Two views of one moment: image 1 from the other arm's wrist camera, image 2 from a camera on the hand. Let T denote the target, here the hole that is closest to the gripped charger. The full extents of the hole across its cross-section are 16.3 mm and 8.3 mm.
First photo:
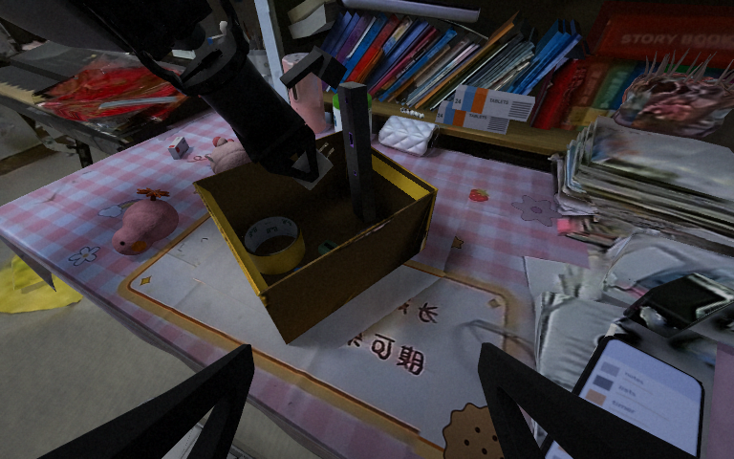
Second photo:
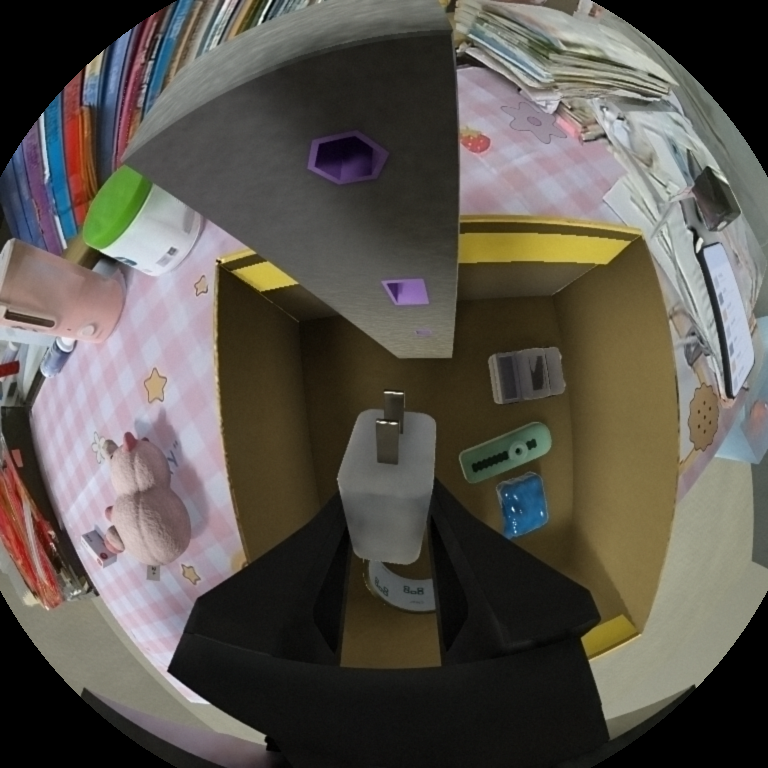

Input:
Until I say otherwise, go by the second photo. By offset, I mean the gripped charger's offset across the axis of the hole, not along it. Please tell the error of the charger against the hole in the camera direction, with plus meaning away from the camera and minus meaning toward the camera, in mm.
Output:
+3 mm
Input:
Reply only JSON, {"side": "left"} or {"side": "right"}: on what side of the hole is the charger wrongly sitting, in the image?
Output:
{"side": "left"}
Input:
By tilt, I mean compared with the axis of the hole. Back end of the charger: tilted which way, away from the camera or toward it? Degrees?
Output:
Away from the camera, 37°
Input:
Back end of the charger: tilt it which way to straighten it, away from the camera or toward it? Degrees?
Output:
Toward the camera, 37°
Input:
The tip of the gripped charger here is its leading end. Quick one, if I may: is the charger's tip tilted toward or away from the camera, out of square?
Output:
Toward
